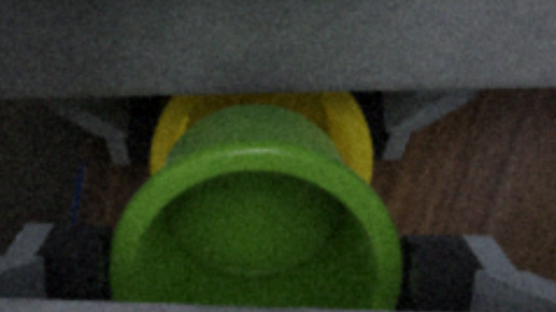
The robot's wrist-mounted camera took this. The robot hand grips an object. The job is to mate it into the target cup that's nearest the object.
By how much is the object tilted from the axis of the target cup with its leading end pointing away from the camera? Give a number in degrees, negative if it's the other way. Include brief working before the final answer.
If it were straight, the object would be seen about 18° from end-on
It's seen about 24° from end-on
Its back end leans 24 - 18 = 6° farther from the camera, so its leading end points closer to the camera
Final answer: -6
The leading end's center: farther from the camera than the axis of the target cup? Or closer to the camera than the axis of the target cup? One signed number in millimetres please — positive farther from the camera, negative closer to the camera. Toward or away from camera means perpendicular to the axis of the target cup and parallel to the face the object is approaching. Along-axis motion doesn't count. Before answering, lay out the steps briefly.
Leading end at (253, 193), target cup at (260, 169)
Gap along the axis ≈ 29.4 mm
Pushed straight in, it lands at (251, 156)
Its miss has a component of 14.0 px closer to the camera
Scale that way ≈ 3.96 px/mm
Offset = 14.0 / 3.96 = 3.5 mm
Final answer: -3.5
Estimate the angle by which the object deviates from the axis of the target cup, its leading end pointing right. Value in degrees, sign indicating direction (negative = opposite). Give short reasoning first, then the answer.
Leading end at (253, 193)
30 mm back along its center line: (253, 263)
If it were straight, that would be at (256, 247)
The difference has a component of 3.6 px left
At about 5.62 px/mm, that's 3.6 / 5.62 = 0.6 mm
Its back end leans asin(0.6 / 30) = 1° that way, so its leading end points right
Final answer: 1
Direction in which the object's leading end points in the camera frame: [0.06, -0.50, 0.86]
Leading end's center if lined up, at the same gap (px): (264, 208)
